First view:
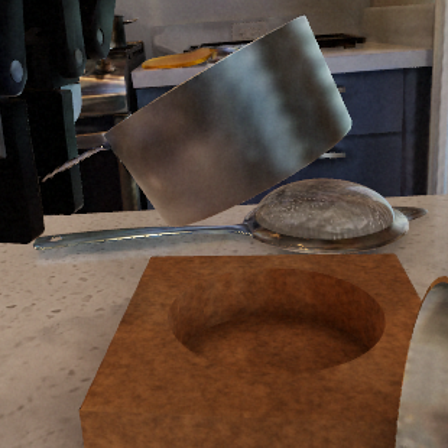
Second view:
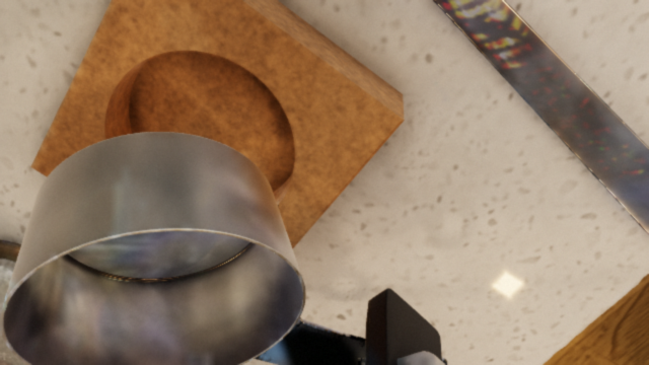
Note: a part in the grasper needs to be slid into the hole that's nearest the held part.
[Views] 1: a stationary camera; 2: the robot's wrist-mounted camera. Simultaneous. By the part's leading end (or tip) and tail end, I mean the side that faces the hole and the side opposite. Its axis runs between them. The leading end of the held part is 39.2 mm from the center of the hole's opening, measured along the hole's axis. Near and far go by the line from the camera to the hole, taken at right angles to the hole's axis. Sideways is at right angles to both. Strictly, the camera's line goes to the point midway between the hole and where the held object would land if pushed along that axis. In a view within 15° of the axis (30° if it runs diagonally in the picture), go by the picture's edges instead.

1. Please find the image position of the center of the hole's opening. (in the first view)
(272, 311)
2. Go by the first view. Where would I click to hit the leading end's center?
(257, 175)
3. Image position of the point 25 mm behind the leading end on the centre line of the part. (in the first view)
(206, 87)
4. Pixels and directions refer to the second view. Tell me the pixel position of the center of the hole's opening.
(200, 148)
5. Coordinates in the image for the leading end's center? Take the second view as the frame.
(161, 214)
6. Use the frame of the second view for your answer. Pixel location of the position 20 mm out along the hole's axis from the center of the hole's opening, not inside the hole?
(175, 179)
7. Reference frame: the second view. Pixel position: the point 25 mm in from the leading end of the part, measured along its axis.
(164, 311)
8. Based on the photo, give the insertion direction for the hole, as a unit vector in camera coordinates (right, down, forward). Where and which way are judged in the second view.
[0.11, -0.46, 0.88]
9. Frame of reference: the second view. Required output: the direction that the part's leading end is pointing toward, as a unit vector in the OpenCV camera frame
[-0.22, -0.71, 0.66]
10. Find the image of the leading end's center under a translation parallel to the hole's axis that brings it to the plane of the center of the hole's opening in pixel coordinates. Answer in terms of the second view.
(212, 145)
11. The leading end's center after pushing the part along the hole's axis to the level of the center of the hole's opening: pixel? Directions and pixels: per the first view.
(262, 317)
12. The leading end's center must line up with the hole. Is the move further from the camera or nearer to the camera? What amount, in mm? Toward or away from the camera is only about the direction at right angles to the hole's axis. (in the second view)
Further, 3.2 mm
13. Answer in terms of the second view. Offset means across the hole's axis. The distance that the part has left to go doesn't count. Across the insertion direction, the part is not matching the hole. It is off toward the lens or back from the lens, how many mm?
Toward the lens, 3.2 mm.
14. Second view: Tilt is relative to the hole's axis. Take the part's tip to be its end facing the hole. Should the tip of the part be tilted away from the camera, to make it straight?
Yes
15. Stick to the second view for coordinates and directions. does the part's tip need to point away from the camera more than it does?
yes
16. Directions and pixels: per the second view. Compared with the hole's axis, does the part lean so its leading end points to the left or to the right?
Left
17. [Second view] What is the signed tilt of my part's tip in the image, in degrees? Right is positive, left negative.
-27°
